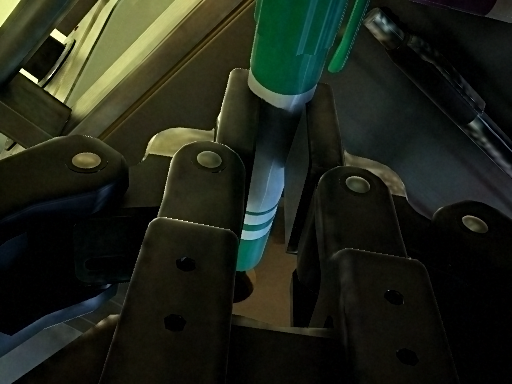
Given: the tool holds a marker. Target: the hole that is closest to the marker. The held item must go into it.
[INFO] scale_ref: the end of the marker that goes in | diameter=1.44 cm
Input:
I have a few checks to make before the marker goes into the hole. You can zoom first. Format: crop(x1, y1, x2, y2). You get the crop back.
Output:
crop(130, 130, 340, 340)
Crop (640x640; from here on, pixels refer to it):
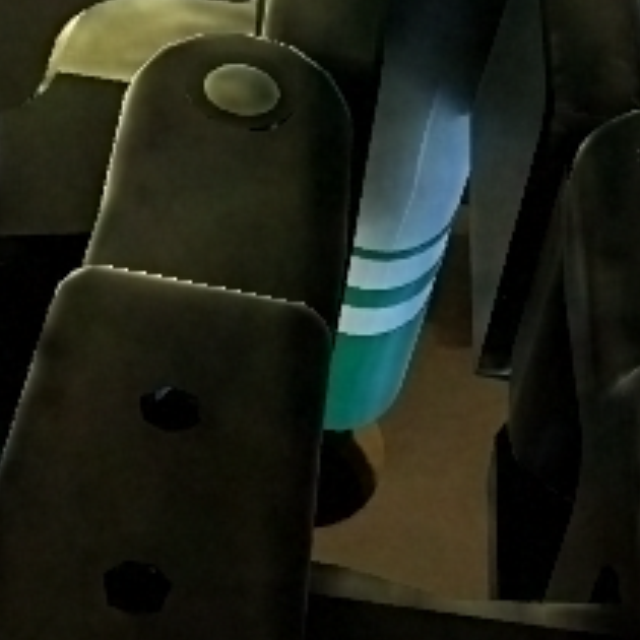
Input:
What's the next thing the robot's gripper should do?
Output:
Tilt the marker's tail end 4 deg nearer to the camera, pivoting on its leading end. Shift the marker 4.5 mm nearer to the camera. Then slide it straight in.
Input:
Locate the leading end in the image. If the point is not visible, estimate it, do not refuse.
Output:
(334, 368)
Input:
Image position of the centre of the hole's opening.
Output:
(307, 452)
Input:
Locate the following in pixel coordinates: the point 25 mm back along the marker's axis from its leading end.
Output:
(363, 252)
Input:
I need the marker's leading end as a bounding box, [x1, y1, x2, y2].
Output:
[265, 307, 402, 431]
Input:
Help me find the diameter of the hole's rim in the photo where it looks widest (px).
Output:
156
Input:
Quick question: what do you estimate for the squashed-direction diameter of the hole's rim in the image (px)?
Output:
147
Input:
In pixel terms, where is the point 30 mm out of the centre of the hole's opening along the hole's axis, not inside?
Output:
(337, 348)
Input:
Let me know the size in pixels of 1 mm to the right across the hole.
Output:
9.0
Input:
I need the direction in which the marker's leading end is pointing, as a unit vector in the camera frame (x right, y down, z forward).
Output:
[-0.13, 0.52, 0.85]
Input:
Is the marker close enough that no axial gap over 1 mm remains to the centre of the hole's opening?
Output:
no
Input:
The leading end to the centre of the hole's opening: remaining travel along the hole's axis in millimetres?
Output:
14.5 mm
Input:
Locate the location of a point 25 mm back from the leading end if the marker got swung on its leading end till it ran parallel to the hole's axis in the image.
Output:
(363, 268)
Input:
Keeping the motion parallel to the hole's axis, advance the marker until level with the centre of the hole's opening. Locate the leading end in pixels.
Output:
(319, 416)
